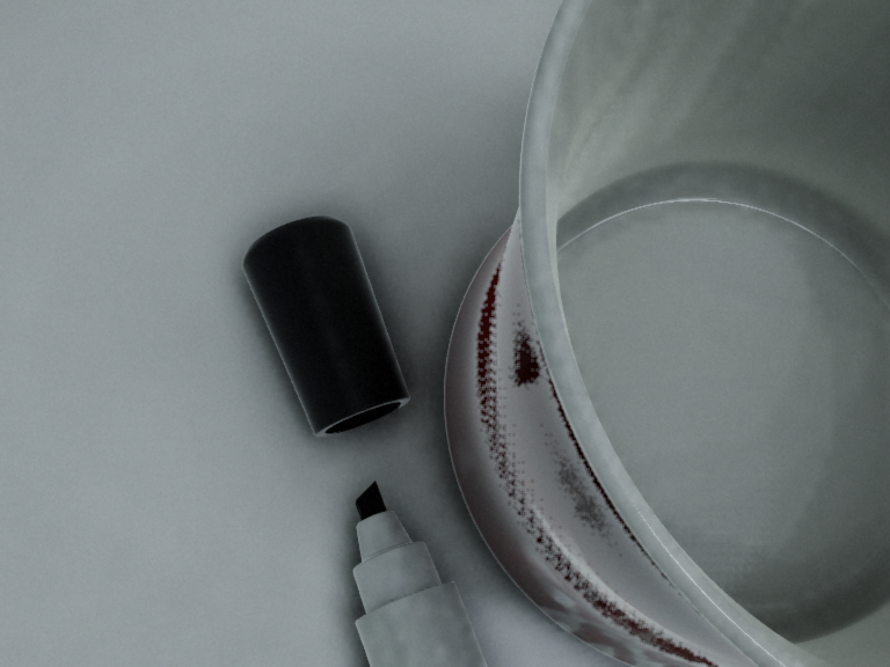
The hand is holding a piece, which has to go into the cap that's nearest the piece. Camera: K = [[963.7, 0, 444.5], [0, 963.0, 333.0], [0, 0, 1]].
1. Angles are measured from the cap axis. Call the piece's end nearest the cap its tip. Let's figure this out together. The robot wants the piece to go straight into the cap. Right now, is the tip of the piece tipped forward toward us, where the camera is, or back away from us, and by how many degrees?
Back away from us, 7.8 degrees.
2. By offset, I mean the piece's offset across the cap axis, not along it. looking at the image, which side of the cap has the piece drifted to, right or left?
left
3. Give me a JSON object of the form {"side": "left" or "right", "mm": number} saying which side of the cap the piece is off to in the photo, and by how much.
{"side": "left", "mm": 3.3}
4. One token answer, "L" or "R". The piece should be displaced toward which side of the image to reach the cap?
R
